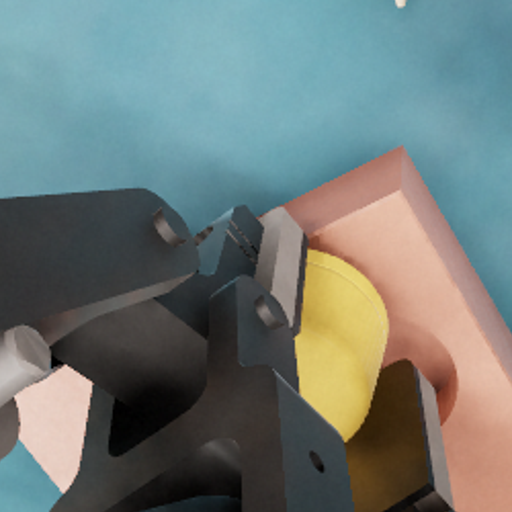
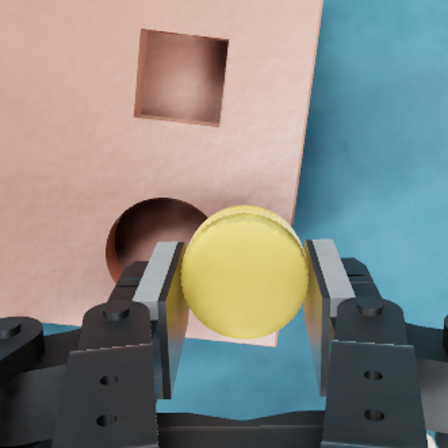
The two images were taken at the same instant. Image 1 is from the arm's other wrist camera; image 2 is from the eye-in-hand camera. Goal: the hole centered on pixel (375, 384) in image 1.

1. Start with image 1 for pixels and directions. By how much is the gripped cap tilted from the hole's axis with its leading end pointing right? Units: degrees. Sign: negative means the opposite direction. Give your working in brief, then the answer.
Leading end at (304, 320)
10 mm back along its center line: (292, 354)
If it were straight, that would be at (298, 350)
The difference has a component of 5.4 px left
At about 5.81 px/mm, that's 5.4 / 5.81 = 0.9 mm
Its rear end leans asin(0.9 / 10) = 5° that way, so its leading end points right
So: +5

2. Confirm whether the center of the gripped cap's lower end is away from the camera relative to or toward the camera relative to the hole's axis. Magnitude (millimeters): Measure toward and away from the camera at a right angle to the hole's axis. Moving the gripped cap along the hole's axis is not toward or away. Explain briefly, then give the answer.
Image 1: leading end at (304, 320), hole at (375, 384)
Image 2: leading end at (245, 263), hole at (164, 254)
Let g be the gap along the axis, d the offset away from image 1's camera, and s the offset to the right in image 1
s ≈ -14.8 mm
In image 1 it looks -10.2 mm out along the axis: 0.56 g + 0.82 d + 0.05 s = -10.2
In image 2 it looks 20.2 mm across the axis (right is positive): -0.95 d - 0.32 s = 20.2
Solving: g = 6.9 mm, d = -16.3 mm
So: Toward, 16.3 mm

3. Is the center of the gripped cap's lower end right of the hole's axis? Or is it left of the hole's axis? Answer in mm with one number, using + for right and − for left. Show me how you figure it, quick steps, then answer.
Leading end at (304, 320), hole at (375, 384)
Gap along the axis ≈ 7.1 mm
Pushed straight in, it lands at (308, 301)
Its miss has a component of 77.8 px left
Scale that way ≈ 5.26 px/mm
Offset = 77.8 / 5.26 = 14.8 mm
So: -14.8

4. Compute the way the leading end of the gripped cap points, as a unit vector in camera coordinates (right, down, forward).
[0.17, -0.46, 0.87]

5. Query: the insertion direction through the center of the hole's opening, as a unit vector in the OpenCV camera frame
[0.07, -0.39, 0.92]

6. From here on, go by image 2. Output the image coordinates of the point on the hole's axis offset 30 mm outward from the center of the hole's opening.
(147, 292)

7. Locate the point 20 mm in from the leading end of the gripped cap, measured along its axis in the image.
(245, 277)

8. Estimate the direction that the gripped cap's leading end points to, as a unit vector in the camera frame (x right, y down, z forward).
[-0.01, -0.07, 1.00]

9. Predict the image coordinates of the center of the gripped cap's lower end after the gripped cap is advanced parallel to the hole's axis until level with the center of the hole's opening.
(245, 255)

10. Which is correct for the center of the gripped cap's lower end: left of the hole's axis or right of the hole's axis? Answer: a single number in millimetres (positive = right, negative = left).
+21.6

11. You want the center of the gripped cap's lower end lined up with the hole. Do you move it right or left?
Left
